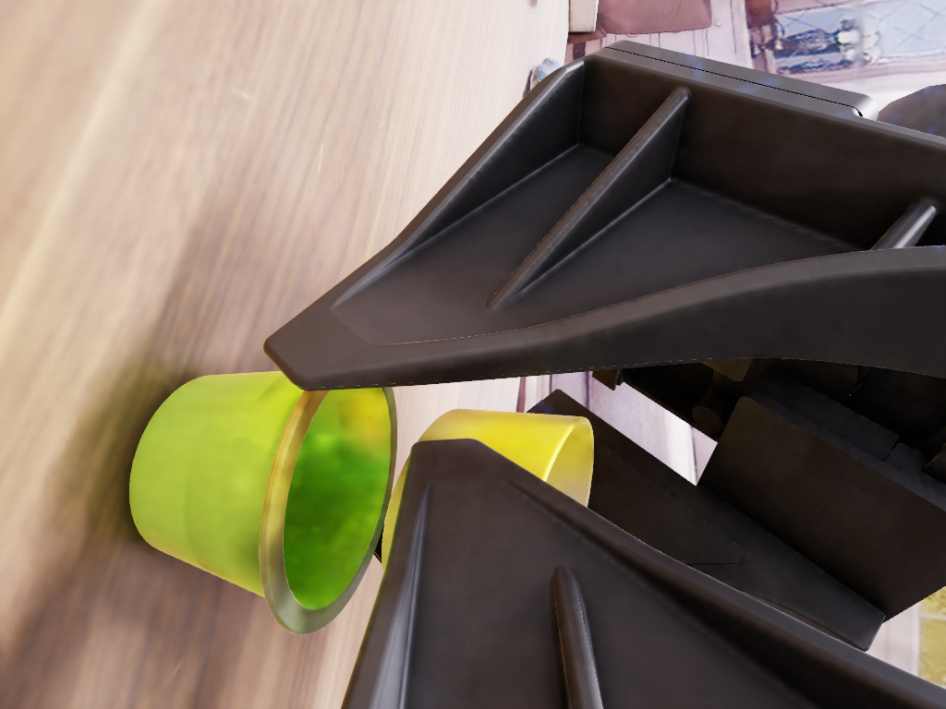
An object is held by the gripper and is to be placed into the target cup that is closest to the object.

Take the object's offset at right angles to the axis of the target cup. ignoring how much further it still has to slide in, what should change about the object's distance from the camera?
make it closer
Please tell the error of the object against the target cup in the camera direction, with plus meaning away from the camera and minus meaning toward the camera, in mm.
+12.2 mm
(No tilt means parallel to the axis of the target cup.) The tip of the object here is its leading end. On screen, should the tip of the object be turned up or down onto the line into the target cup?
down
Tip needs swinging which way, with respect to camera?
Toward the camera.
